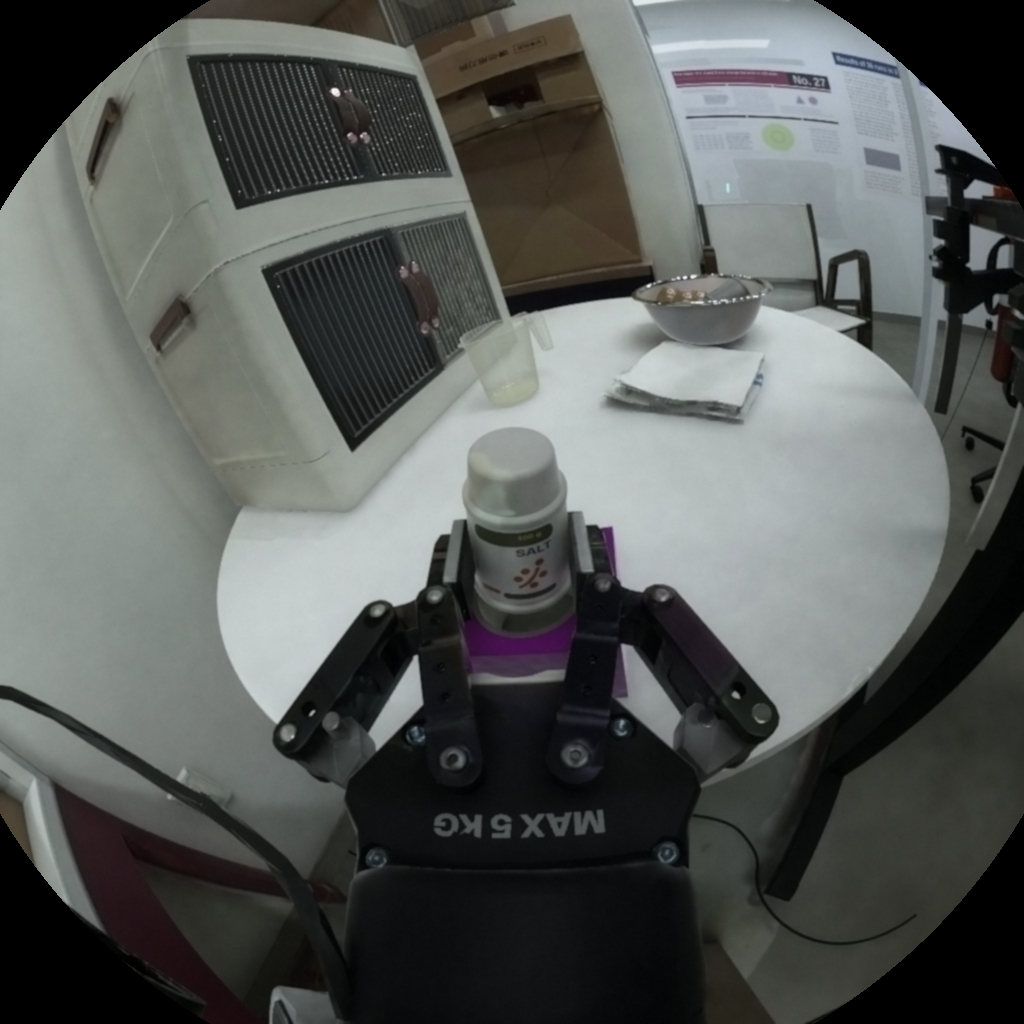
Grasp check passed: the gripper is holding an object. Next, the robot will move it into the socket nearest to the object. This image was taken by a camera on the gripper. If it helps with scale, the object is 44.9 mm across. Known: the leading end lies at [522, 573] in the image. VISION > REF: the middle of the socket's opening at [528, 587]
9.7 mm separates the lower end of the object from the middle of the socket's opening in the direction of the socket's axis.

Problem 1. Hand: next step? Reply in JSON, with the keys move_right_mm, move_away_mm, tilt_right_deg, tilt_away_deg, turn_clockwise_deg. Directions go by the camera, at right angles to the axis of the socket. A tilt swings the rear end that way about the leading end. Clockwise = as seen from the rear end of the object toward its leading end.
{"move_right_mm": -0.2, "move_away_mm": -0.3, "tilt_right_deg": -10, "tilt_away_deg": 7, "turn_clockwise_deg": 0}
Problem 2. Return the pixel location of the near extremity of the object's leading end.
[537, 613]
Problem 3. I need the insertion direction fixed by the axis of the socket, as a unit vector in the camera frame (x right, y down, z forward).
[0.28, 0.75, 0.60]
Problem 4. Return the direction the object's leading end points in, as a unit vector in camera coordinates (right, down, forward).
[0.08, 0.73, 0.68]
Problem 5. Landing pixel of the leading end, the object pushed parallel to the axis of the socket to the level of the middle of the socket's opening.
[528, 586]
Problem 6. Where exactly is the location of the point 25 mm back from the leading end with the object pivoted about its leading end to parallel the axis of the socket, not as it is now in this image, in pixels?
[506, 533]
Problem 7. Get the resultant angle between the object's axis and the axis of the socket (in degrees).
12.3
